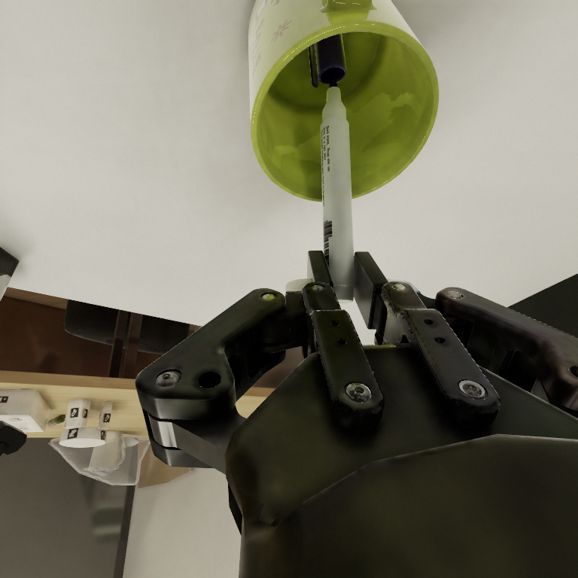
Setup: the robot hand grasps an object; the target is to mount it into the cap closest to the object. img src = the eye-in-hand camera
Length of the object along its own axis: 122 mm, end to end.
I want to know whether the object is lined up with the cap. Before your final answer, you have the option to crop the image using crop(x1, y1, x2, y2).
crop(280, 40, 380, 140)
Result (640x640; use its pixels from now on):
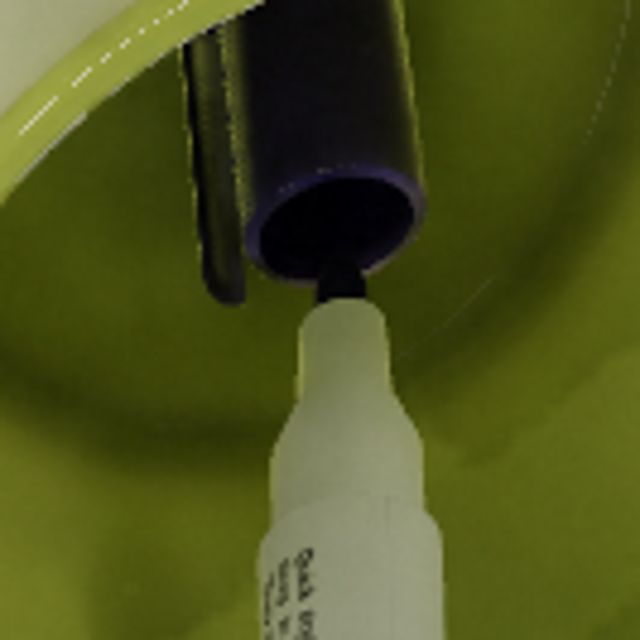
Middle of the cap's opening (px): (335, 230)
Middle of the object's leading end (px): (339, 252)
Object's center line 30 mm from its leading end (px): (349, 570)
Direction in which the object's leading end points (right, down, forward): [0.00, -0.98, 0.18]
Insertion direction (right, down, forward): [-0.11, -0.99, 0.05]
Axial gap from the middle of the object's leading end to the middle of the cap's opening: 2.1 mm
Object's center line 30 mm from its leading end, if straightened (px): (382, 595)
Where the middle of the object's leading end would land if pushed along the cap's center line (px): (336, 228)
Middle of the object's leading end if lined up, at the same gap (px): (338, 254)

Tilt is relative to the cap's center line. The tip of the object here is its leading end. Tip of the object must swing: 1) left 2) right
1

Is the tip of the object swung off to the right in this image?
Yes.

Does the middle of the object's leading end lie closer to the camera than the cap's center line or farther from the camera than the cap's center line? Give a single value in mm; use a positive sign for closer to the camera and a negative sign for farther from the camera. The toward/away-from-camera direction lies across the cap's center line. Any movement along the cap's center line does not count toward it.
0.2

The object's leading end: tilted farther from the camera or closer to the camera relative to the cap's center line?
Farther

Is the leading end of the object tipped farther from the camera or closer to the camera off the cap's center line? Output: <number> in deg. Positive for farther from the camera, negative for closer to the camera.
9
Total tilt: 10 degrees
